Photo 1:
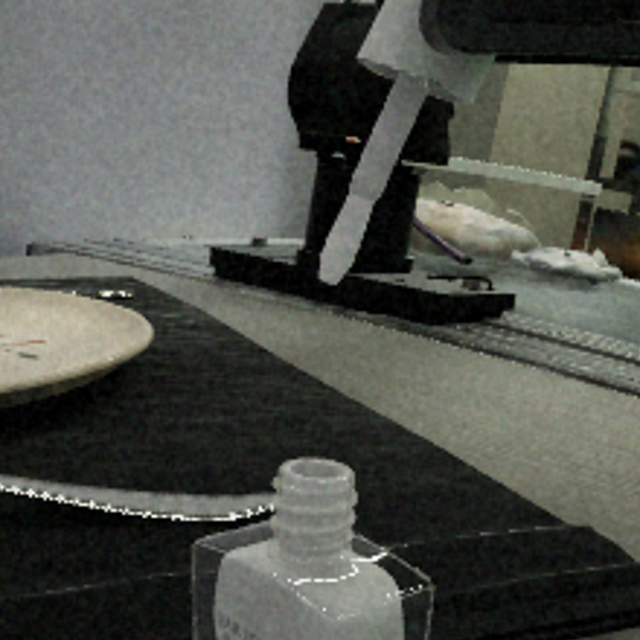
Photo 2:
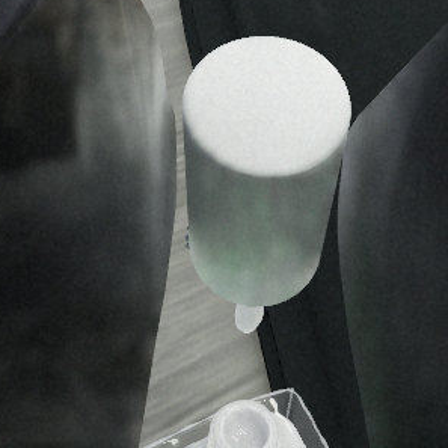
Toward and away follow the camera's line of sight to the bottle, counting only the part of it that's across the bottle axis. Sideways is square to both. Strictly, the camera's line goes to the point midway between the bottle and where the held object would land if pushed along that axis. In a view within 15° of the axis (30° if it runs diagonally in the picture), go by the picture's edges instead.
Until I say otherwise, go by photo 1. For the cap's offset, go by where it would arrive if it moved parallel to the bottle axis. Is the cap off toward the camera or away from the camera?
toward the camera
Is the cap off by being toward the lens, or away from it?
Toward the lens, 2.0 mm.
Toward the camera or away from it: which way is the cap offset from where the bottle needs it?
Toward
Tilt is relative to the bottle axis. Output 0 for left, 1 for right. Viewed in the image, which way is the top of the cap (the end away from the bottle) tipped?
1
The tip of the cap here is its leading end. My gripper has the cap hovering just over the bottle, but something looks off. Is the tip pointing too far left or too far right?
Too far left.
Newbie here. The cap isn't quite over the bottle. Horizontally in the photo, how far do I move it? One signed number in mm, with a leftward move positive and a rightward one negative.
-1.5 mm
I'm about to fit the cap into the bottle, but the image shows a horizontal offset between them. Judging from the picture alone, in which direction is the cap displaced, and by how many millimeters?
Left, 1.5 mm.
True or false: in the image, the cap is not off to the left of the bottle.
False
